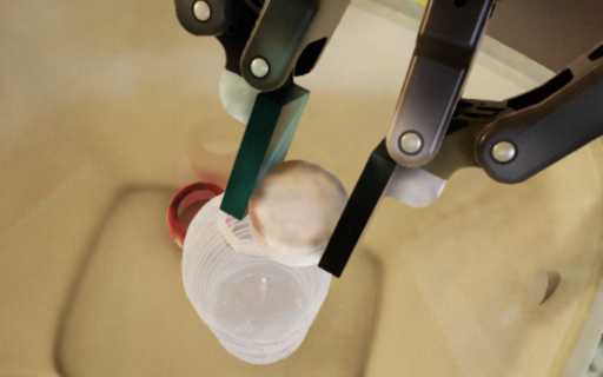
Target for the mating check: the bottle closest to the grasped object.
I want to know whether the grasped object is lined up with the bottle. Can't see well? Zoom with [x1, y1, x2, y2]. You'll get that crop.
[200, 120, 430, 350]
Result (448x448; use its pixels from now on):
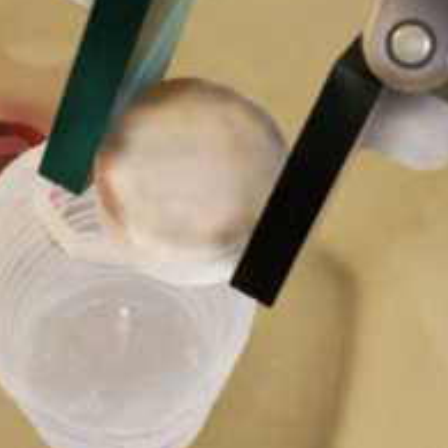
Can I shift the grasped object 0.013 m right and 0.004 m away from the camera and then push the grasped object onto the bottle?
Not yet. That move goes the wrong way. Swing the grasped object's back end 4° toward the camera, pivoting on its bottom. Move the grasped object 0.013 m left and 0.004 m away from the camera. Then guide it straight on.
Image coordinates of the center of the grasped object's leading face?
(188, 199)
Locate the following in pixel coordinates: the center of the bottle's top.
(105, 177)
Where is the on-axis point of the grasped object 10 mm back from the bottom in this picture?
(192, 171)
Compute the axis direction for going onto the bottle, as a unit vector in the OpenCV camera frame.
[-0.06, 0.40, 0.91]
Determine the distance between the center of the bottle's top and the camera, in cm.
15.9 cm
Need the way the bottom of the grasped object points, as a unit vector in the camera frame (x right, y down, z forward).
[-0.06, 0.46, 0.88]
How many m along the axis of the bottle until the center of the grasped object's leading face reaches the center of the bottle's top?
0.004 m
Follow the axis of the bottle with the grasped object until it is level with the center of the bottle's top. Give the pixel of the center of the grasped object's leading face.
(187, 207)
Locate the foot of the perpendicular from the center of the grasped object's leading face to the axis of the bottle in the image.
(104, 168)
